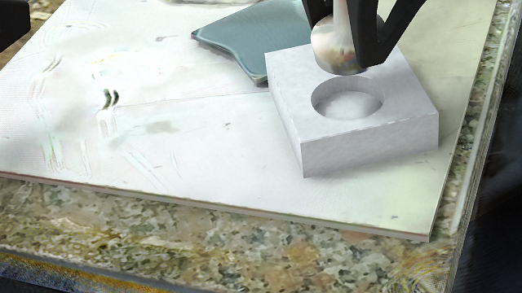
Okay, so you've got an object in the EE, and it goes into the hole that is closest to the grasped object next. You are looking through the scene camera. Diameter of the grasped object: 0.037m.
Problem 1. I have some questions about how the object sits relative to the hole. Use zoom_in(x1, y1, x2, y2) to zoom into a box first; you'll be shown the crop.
zoom_in(250, 0, 440, 190)
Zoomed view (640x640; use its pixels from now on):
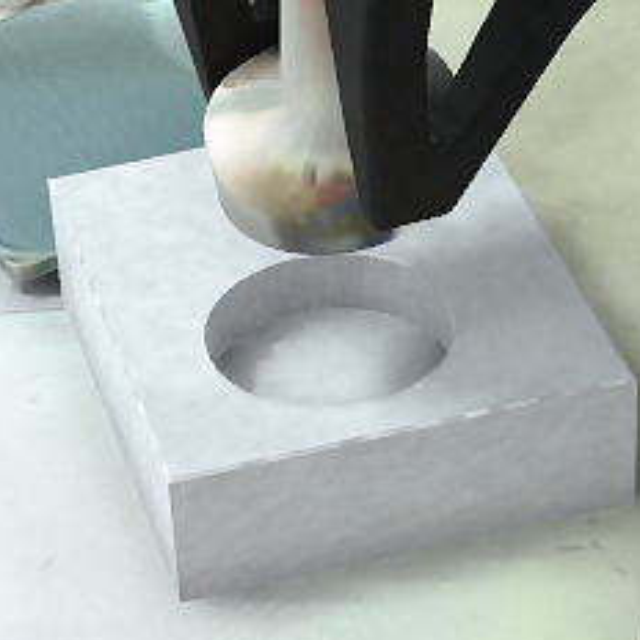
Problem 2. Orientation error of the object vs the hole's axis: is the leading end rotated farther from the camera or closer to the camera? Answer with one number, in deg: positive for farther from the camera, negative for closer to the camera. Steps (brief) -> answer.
Leading end at (342, 174)
30 mm back along its center line: (309, 15)
If it were straight, that would be at (333, 1)
The difference has a component of 10.8 px closer to the camera
At about 3.75 px/mm, that's 10.8 / 3.75 = 2.9 mm
Its upper end leans asin(2.9 / 30) = 6° that way, so its leading end points farther from the camera
So: 6
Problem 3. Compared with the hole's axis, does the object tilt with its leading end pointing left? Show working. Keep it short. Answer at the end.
Leading end at (342, 174)
30 mm back along its center line: (309, 15)
If it were straight, that would be at (333, 1)
The difference has a component of 23.9 px left
At about 7.08 px/mm, that's 23.9 / 7.08 = 3.4 mm
Its upper end leans asin(3.4 / 30) = 7° that way, so its leading end points right
So: No
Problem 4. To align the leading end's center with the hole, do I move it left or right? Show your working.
Leading end at (342, 174), hole at (329, 328)
Gap along the axis ≈ 27.0 mm
Pushed straight in, it lands at (350, 318)
Its miss has a component of 21.2 px right
Scale that way ≈ 6.56 px/mm
Offset = 21.2 / 6.56 = 3.2 mm
So: Left
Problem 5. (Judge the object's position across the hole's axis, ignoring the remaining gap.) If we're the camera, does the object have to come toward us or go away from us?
toward us
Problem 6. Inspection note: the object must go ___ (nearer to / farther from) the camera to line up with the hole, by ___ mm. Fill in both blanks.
Nearer to, 2.3 mm
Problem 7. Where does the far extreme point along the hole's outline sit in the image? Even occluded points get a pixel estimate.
(325, 254)
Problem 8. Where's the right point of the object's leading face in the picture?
(467, 155)
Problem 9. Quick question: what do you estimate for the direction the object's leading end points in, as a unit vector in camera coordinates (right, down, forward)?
[0.22, 0.68, 0.70]
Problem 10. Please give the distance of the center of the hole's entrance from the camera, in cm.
49.6 cm
